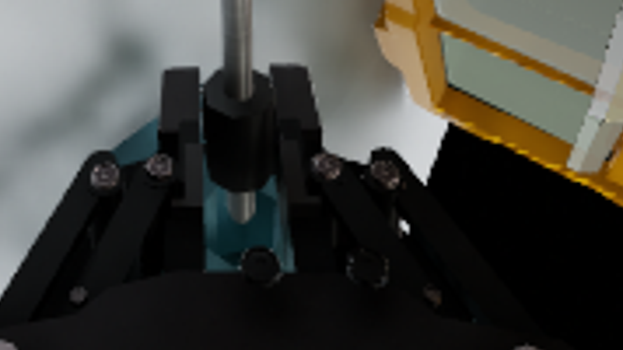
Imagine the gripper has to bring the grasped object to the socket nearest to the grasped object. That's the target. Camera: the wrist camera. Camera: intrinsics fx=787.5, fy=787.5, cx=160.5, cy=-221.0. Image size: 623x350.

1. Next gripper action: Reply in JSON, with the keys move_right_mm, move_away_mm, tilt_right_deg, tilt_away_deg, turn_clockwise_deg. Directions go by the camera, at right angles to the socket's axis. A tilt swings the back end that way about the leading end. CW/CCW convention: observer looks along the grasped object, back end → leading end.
{"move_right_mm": -0.2, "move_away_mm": 0.1, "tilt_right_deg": 1, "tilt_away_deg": -9, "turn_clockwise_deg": 0}
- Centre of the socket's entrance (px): (240, 222)
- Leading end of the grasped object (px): (241, 217)
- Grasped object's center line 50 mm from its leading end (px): (236, 28)
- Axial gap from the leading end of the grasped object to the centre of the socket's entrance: 0.002 m
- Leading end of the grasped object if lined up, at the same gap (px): (240, 217)
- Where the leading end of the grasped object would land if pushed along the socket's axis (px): (241, 223)
